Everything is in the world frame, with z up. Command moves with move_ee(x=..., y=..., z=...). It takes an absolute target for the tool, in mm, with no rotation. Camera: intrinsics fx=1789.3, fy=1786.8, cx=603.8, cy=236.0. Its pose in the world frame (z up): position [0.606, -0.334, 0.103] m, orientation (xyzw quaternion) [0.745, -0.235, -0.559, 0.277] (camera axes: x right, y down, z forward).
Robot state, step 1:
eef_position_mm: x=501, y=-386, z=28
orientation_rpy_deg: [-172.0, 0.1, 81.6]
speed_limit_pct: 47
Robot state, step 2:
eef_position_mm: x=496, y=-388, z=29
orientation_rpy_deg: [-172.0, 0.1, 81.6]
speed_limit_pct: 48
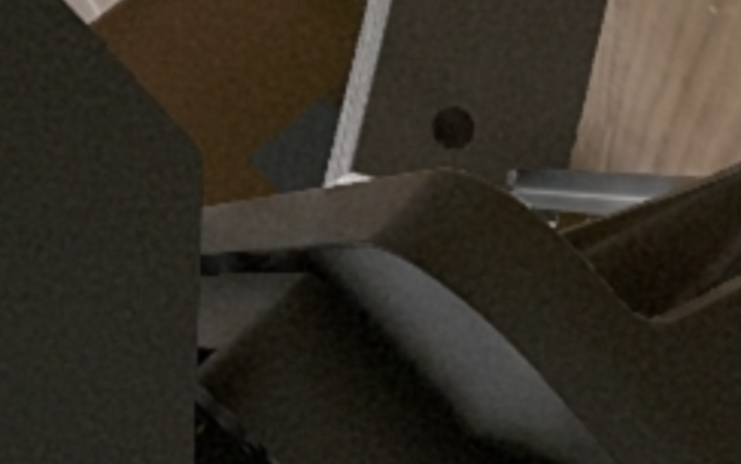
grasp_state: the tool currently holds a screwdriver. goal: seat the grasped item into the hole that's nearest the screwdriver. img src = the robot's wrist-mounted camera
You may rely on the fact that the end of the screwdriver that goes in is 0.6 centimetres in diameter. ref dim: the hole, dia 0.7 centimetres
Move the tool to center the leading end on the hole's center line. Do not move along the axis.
move_ee(x=496, y=-376, z=28)
